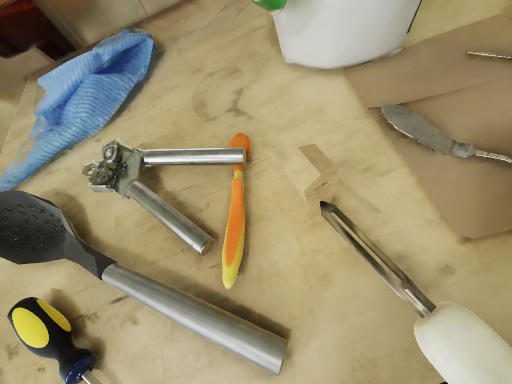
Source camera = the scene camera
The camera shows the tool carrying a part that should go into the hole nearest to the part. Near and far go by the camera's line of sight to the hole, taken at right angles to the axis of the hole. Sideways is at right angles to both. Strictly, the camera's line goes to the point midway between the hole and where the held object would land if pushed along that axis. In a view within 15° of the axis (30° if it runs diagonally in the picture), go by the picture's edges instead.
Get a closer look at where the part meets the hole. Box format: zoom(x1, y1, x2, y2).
zoom(290, 170, 390, 270)
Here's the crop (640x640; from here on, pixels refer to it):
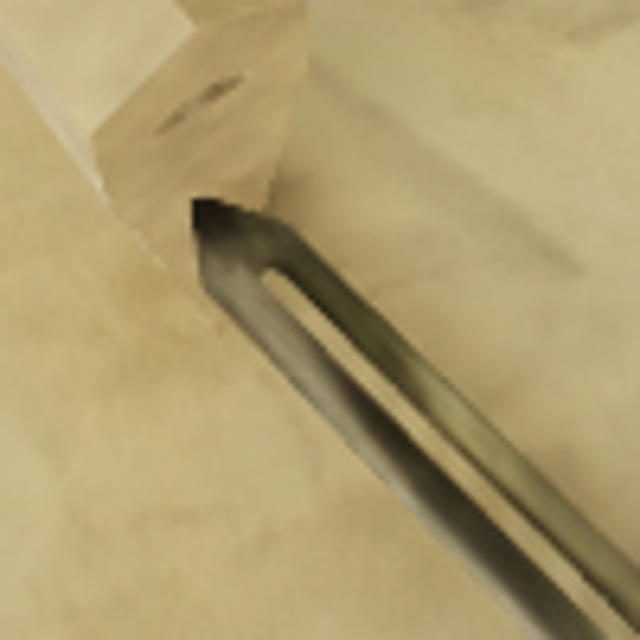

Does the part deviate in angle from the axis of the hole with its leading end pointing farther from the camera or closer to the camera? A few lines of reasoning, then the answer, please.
If it were straight, the part would be seen about 69° from end-on
It's seen about 74° from end-on
Its tail end leans 74 - 69 = 5° farther from the camera, so its leading end points closer to the camera
Answer: closer
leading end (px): (193, 199)
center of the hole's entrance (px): (202, 99)
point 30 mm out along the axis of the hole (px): (418, 358)
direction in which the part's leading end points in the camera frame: [-0.55, -0.70, 0.46]
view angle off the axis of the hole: 67°
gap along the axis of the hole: 6.9 mm
